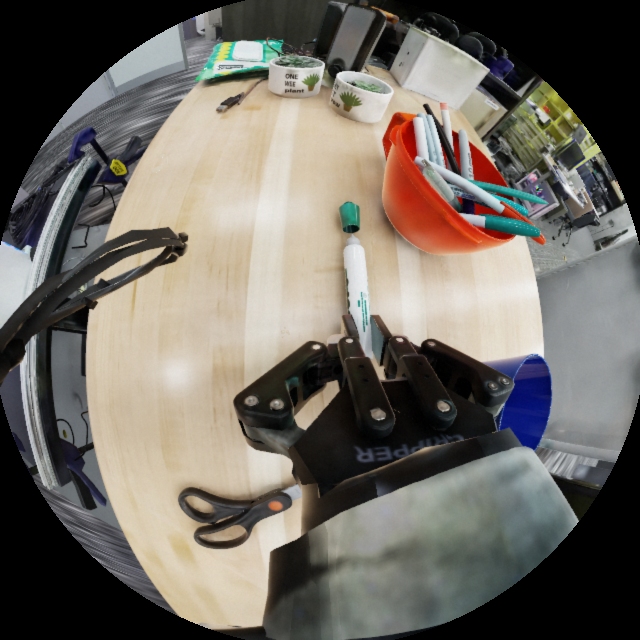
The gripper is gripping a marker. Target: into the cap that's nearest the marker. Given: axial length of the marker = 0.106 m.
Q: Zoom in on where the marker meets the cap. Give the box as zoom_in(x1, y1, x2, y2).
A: zoom_in(300, 200, 400, 300)
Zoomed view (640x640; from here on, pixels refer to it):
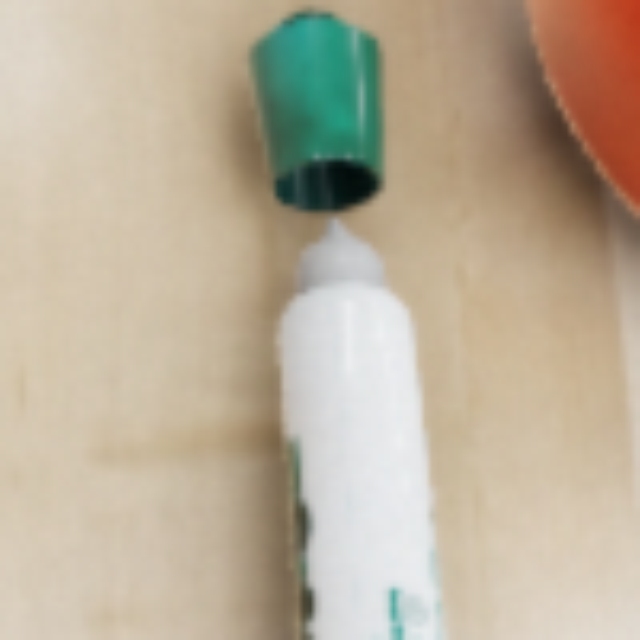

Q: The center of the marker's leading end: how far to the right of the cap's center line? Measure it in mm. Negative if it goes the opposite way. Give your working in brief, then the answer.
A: Leading end at [333, 220], cap at [328, 186]
Gap along the axis ≈ 4.2 mm
Pushed straight in, it lands at [331, 193]
Its miss has a component of 2.3 px right
Scale that way ≈ 7.35 px/mm
Offset = 2.3 / 7.35 = 0.3 mm
So: +0.3

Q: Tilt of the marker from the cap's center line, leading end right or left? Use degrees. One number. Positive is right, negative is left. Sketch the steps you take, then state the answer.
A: Leading end at [333, 220]
50 mm back along its center line: [365, 561]
If it were straight, that would be at [364, 572]
The difference has a component of 1.8 px right
At about 8.07 px/mm, that's 1.8 / 8.07 = 0.2 mm
Its tail end leans asin(0.2 / 50) = 0° that way
So: 0

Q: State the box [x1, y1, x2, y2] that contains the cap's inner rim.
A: [277, 160, 379, 211]

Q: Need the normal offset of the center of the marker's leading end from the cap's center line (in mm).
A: 2.1
